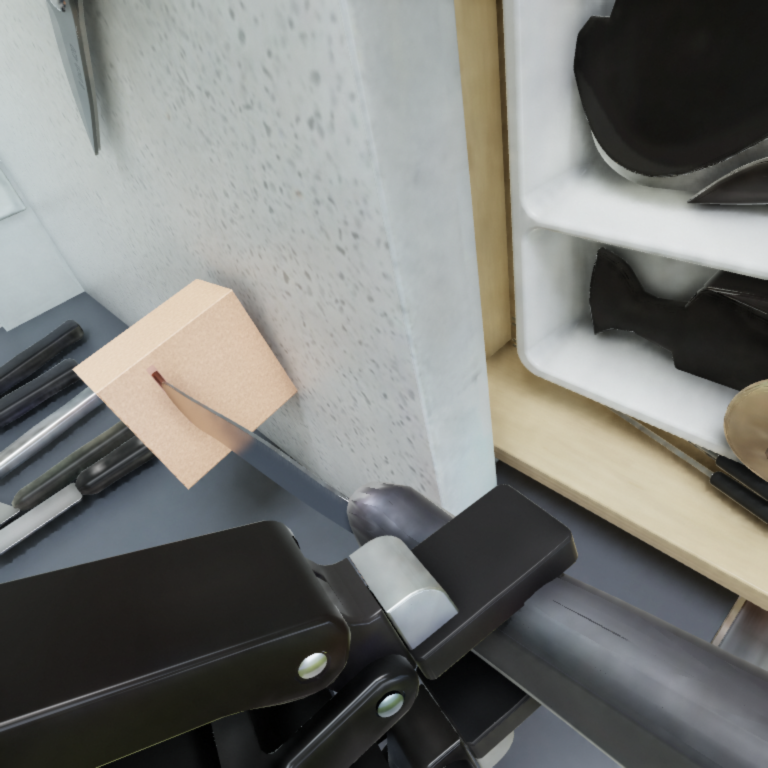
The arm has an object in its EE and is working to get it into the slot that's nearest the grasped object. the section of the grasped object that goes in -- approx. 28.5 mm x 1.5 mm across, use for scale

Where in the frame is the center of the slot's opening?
(172, 395)
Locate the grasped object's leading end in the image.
(171, 398)
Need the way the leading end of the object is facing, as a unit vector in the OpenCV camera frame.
[-0.63, -0.20, 0.75]
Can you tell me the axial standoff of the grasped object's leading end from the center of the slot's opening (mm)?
0.3 mm
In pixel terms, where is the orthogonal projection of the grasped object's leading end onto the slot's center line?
(173, 395)
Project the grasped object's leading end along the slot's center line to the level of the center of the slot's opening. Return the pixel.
(170, 397)
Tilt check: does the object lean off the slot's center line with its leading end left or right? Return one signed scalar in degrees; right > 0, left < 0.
1.1
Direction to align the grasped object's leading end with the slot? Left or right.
right
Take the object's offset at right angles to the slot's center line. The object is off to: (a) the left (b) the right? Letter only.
a
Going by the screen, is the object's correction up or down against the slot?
The correction is up on the screen.
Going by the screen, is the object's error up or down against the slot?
The error is down on the screen.
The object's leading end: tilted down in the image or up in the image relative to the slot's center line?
down
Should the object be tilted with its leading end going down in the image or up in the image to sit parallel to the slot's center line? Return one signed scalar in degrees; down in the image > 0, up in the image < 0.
-4.1
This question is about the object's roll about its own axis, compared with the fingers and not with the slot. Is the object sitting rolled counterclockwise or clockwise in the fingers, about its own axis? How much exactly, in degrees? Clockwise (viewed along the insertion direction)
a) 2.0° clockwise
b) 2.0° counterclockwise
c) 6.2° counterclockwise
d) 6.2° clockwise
b
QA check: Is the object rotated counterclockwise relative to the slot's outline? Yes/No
No
